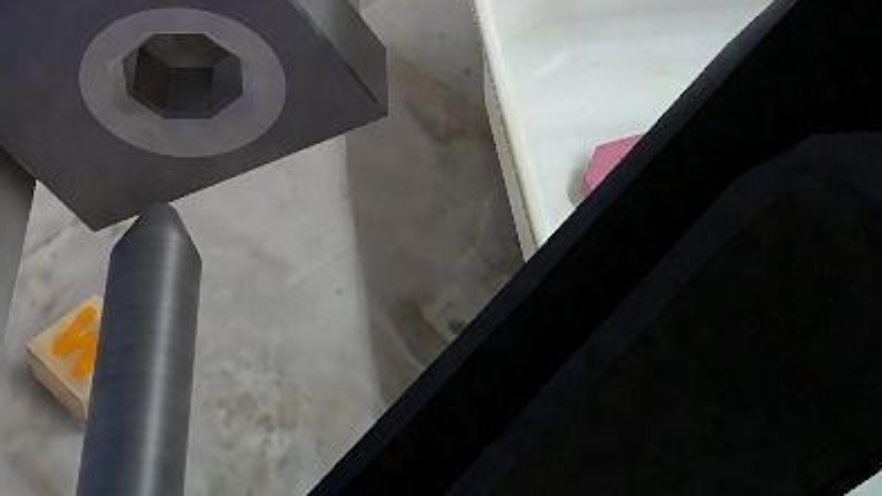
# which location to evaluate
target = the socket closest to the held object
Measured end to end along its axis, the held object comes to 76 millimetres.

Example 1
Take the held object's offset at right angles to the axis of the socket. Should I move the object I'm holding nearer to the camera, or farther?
I should move it nearer.

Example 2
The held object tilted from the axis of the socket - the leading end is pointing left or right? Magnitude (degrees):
0°

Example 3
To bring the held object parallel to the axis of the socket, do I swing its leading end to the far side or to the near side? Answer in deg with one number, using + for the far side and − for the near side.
-1
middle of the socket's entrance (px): (181, 85)
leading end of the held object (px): (161, 212)
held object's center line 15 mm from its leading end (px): (143, 372)
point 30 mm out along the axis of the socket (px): (143, 422)
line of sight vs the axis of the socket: 44°
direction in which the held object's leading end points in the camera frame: [0.11, -0.67, 0.74]
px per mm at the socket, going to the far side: 9.3
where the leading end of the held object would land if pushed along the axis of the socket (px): (168, 154)
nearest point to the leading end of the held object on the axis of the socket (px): (174, 144)
